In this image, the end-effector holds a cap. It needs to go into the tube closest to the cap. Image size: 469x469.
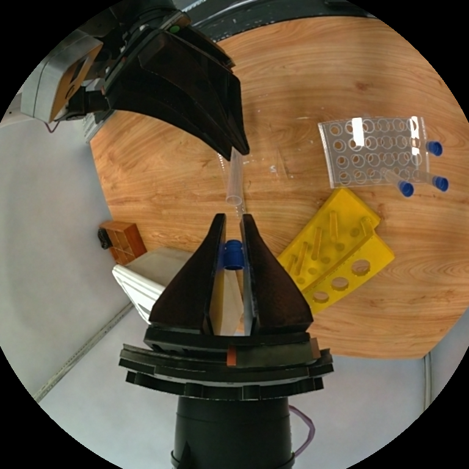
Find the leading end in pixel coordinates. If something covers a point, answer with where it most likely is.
[233, 242]

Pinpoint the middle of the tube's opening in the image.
[233, 200]

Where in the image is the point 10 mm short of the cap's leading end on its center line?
[233, 257]

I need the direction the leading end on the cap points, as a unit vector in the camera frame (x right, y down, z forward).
[-0.01, -0.91, 0.42]

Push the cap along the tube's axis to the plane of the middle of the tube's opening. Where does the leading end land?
[236, 197]

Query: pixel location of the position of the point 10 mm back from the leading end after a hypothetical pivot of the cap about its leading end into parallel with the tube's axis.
[232, 257]

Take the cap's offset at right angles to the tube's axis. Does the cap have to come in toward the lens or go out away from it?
out

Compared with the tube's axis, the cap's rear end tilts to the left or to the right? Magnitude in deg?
4° right

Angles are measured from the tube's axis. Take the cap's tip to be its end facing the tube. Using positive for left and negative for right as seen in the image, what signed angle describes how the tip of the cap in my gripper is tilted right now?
4°

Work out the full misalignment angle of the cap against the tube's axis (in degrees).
4
